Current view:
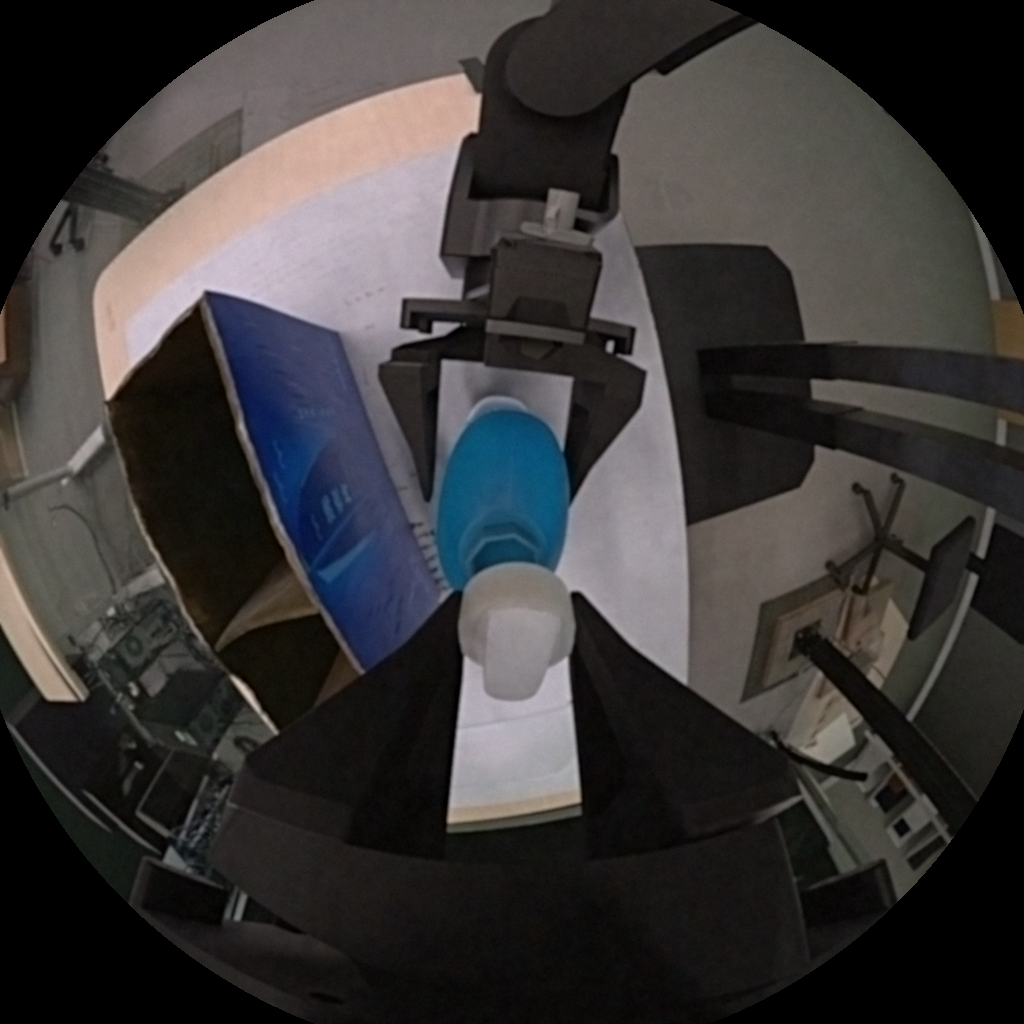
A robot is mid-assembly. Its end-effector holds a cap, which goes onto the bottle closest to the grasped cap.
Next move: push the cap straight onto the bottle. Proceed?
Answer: Not yet. Swing the cap's tail end 4.9° right and 11.5° toward the camera, pivoting on its leading end. Shift the cap 2.3 mm left and 2.9 mm toward the camera. Then slide it straight on.
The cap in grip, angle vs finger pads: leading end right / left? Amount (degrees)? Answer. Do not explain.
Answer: 0.2° left
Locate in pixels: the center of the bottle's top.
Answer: (505, 570)
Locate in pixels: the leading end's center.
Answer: (516, 603)
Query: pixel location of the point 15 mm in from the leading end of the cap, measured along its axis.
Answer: (516, 643)
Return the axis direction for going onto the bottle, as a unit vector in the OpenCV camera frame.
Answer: [-0.06, -0.33, 0.94]
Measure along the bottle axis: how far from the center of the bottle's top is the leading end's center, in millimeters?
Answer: 16.5 mm
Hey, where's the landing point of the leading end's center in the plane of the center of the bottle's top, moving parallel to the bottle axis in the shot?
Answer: (512, 576)
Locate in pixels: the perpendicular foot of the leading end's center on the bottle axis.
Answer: (507, 596)
